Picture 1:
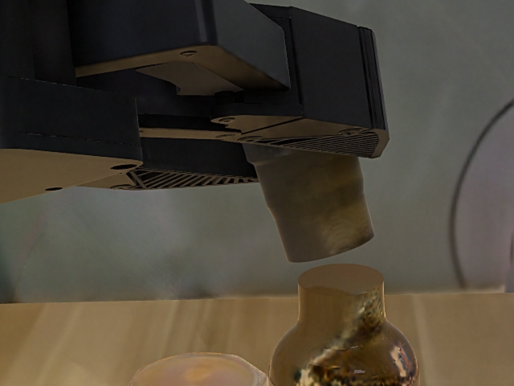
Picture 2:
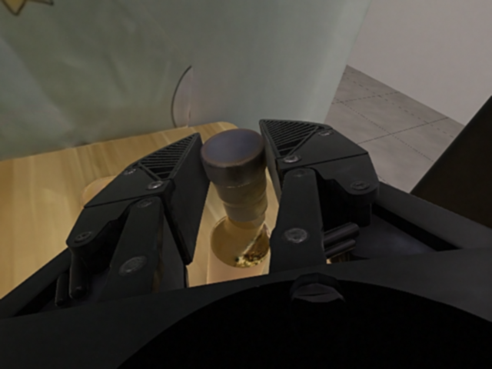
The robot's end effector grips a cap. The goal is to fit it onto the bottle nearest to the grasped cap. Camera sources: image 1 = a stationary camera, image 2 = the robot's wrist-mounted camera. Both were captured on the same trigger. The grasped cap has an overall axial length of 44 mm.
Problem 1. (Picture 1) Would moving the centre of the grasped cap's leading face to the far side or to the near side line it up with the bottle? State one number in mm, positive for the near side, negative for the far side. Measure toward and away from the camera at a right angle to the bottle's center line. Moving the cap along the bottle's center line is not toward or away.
-1.0
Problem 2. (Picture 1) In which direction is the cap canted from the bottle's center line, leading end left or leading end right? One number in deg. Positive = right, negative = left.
15
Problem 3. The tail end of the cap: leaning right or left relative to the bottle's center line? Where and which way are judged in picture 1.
Left
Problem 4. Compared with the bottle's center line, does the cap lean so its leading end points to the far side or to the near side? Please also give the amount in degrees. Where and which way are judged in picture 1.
Near side, 11°
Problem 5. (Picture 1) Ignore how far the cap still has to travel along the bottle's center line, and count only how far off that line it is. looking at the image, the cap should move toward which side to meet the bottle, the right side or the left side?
the right side
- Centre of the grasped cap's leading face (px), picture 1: (331, 247)
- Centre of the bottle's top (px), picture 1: (340, 279)
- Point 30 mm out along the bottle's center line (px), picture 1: (337, 181)
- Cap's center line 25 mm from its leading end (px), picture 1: (306, 165)
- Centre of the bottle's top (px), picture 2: (246, 213)
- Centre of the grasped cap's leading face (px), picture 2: (246, 205)
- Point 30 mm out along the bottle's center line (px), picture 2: (253, 180)
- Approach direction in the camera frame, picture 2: [-0.14, 0.71, 0.69]
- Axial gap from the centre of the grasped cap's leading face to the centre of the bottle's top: 10.3 mm
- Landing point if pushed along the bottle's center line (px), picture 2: (244, 216)
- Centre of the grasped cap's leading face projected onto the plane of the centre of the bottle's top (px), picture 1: (332, 280)
